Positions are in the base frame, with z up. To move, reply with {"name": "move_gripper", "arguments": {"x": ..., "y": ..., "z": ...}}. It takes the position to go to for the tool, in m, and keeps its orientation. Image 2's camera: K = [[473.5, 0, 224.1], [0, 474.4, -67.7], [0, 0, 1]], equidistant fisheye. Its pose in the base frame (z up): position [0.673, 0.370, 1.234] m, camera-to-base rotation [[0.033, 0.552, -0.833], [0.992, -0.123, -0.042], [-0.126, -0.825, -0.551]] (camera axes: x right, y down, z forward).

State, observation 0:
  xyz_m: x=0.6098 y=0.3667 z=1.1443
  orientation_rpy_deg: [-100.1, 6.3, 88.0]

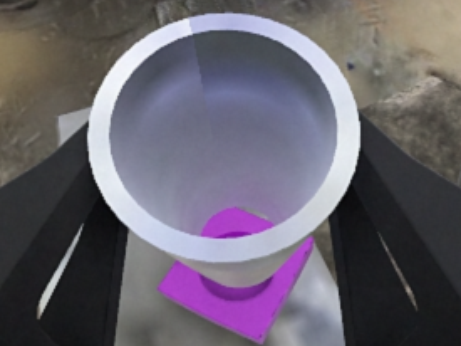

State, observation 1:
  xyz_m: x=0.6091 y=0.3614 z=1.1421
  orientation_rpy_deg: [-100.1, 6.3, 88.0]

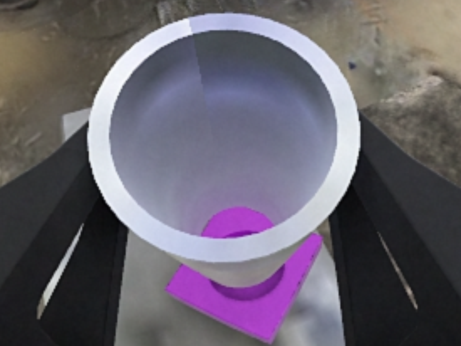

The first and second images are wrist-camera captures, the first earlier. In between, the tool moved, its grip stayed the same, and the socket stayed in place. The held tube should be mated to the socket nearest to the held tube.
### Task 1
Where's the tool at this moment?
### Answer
x=0.6091 y=0.3614 z=1.1421
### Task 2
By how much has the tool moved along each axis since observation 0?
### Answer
x=-0.0007 y=-0.0053 z=-0.0022
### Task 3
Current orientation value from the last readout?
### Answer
[-100.1, 6.3, 88.0]
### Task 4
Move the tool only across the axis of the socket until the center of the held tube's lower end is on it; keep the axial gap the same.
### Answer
{"name": "move_gripper", "arguments": {"x": 0.6037, "y": 0.3592, "z": 1.1421}}
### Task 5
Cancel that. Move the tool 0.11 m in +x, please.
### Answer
{"name": "move_gripper", "arguments": {"x": 0.7191, "y": 0.3614, "z": 1.1421}}
